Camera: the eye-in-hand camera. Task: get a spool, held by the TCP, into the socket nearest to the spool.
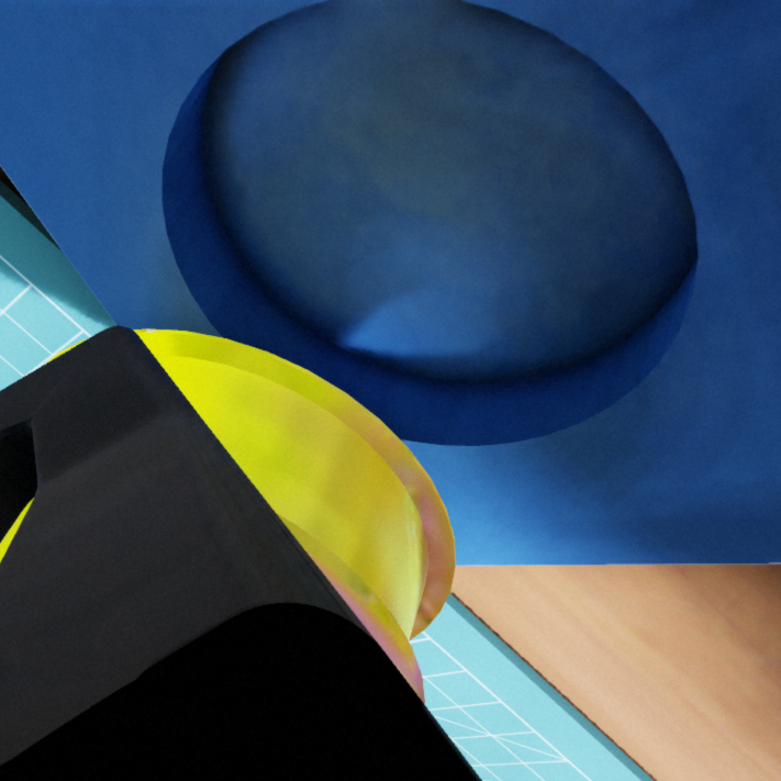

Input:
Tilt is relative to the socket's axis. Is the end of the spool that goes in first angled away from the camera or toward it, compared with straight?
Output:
away
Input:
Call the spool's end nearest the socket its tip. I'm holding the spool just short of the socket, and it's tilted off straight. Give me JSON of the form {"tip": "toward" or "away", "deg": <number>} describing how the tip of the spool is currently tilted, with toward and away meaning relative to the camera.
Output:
{"tip": "away", "deg": 5}
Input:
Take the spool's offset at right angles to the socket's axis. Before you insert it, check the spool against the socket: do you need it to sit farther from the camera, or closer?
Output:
Closer
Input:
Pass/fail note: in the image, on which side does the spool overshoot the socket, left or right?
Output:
Left
